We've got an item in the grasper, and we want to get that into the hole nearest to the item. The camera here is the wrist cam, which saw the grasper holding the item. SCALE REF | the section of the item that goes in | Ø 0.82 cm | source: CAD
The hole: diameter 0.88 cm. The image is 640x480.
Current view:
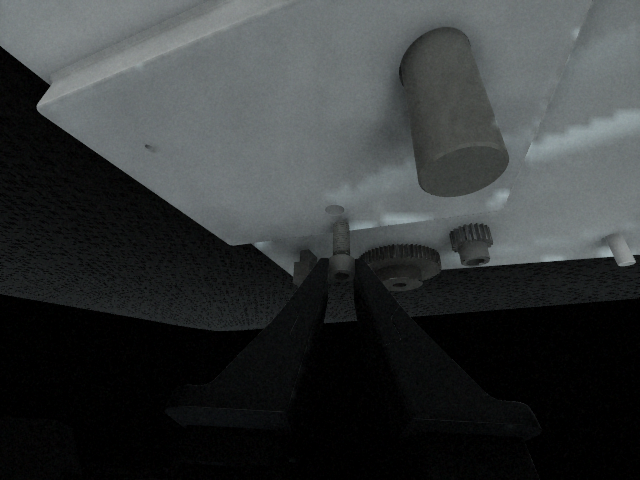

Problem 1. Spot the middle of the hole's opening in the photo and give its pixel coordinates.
(334, 210)

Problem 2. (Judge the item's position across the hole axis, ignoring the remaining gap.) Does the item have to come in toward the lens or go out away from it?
in

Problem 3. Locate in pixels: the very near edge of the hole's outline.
(334, 205)

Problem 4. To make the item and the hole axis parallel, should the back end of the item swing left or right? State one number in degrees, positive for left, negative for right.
0

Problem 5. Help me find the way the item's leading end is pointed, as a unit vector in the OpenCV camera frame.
[0.04, -0.84, 0.55]

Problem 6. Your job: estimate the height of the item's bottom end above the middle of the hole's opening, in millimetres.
3.3 mm

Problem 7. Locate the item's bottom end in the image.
(341, 225)

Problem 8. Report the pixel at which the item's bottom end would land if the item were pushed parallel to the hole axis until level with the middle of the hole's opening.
(341, 219)
